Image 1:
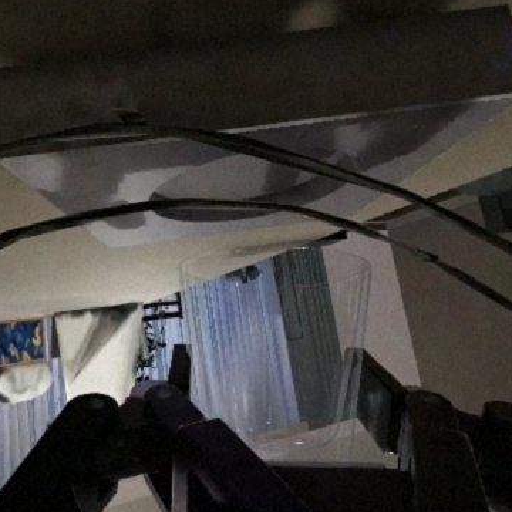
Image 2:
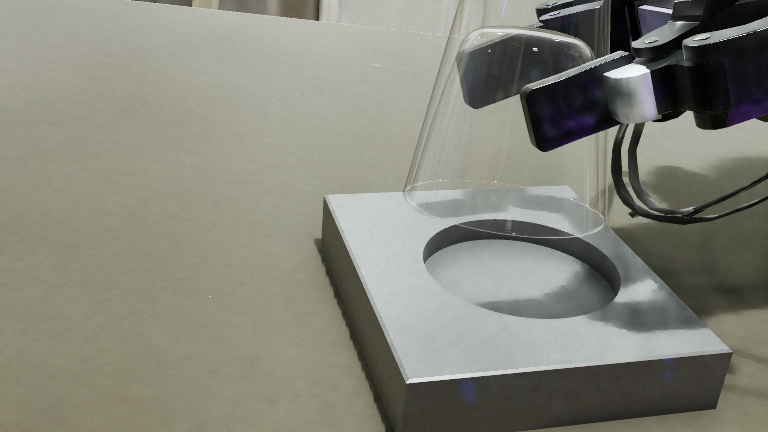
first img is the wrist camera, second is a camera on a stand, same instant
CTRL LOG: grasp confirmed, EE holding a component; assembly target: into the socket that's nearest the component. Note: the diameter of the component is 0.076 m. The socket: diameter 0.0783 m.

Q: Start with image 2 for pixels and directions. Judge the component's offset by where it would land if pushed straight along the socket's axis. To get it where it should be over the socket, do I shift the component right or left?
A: right
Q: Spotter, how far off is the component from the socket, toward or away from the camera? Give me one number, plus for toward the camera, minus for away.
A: +11 mm
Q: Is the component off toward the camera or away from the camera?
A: toward the camera
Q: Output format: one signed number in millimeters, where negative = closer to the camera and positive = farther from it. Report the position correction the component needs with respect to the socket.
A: 11
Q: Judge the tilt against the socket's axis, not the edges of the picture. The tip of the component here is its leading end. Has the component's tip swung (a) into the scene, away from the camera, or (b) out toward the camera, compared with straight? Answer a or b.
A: b
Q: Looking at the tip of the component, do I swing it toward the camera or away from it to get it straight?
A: Away
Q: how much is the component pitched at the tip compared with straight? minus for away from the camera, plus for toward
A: +11°
